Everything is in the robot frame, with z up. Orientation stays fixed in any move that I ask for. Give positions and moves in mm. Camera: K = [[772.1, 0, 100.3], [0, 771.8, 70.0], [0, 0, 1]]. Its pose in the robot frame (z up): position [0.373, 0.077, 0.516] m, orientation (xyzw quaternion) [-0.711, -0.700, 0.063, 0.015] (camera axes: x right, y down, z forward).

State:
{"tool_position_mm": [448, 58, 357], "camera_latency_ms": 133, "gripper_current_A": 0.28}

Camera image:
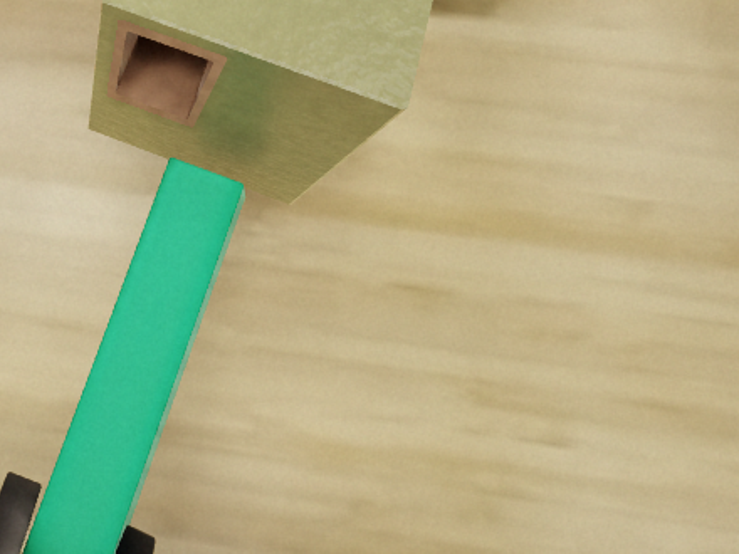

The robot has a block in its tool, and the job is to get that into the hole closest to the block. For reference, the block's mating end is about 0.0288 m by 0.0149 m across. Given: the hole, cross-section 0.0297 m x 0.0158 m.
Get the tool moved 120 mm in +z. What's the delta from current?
[0, 0, 120]
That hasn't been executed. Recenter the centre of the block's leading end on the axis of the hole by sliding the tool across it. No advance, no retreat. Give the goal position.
[436, 45, 376]
